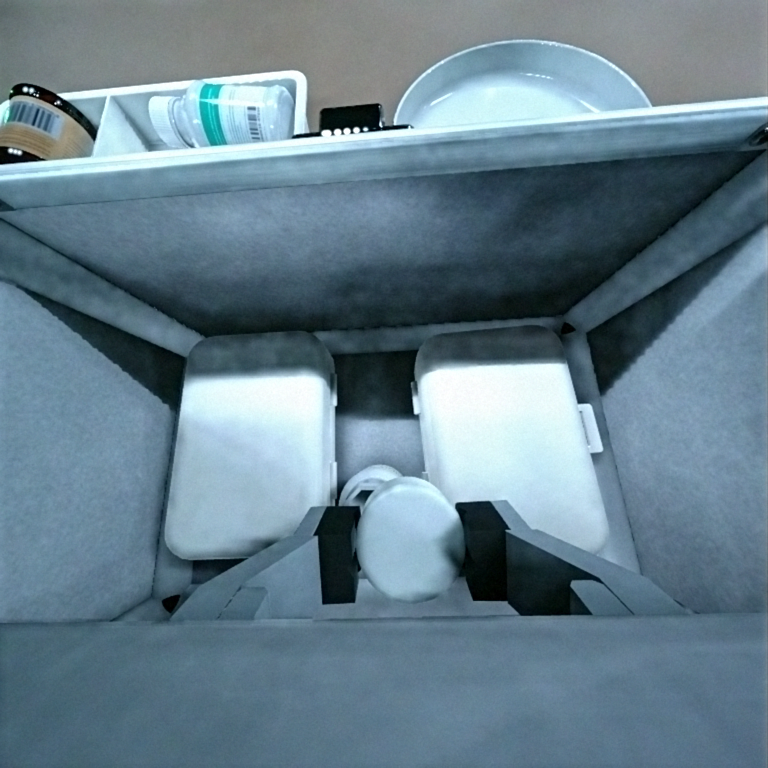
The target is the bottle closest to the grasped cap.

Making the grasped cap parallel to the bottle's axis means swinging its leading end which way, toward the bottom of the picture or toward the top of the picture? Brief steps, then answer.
Leading end at (407, 525)
10 mm back along its center line: (409, 537)
If it were straight, that would be at (408, 535)
The difference has a component of 1.9 px toward the bottom of the picture
At about 3.96 px/mm, that's 1.9 / 3.96 = 0.5 mm
Its rear end leans asin(0.5 / 10) = 3° that way, so its leading end points toward the top of the picture
=> down
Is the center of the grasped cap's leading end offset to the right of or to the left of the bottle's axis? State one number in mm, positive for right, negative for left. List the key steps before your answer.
Leading end at (407, 525), bottle at (371, 517)
Gap along the axis ≈ 17.6 mm
Pushed straight on, it lands at (405, 512)
Its miss has a component of 34.3 px right
Scale that way ≈ 2.64 px/mm
Offset = 34.3 / 2.64 = 13.0 mm
=> +13.0
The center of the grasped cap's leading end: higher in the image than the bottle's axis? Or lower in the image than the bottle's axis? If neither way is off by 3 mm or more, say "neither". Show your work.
Leading end at (407, 525), bottle at (371, 517)
Gap along the axis ≈ 17.6 mm
Pushed straight on, it lands at (405, 512)
Its miss has a component of 5.4 px toward the top of the picture
Scale that way ≈ 2.87 px/mm
Offset = 5.4 / 2.87 = 1.9 mm
=> neither
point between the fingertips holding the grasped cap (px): (408, 523)
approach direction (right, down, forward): [0.05, 0.23, 0.97]
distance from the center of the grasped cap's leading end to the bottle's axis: 13.1 mm
